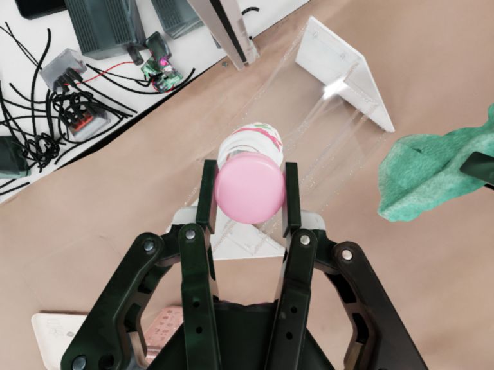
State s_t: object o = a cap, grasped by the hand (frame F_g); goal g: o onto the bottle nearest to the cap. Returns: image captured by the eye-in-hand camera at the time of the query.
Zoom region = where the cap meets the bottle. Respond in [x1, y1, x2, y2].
[160, 110, 300, 250]
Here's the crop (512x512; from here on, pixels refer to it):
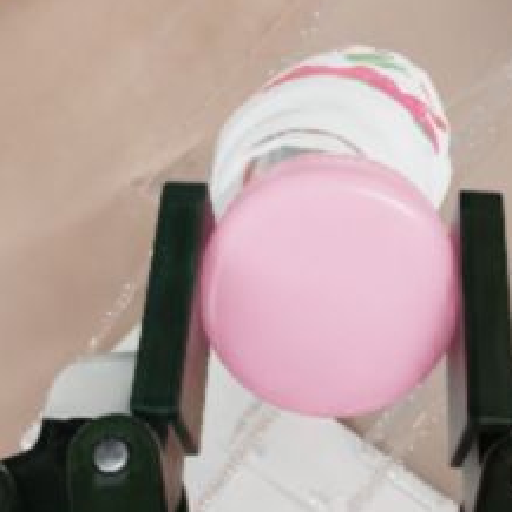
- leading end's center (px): (330, 272)
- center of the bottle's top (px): (296, 226)
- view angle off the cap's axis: 15°
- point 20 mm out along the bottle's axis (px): (280, 249)
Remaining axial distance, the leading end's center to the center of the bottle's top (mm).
Hard to tell from nearly end-on: probably 11 to 29 mm. A side view would help.
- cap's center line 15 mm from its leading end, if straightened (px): (321, 296)
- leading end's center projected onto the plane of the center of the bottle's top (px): (343, 240)
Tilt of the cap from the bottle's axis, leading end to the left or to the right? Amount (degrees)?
left, 4°
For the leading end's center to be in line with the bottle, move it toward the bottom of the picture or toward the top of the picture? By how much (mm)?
up, 2.5 mm
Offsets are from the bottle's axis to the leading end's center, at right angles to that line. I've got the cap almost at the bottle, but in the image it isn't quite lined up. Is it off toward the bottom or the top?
bottom
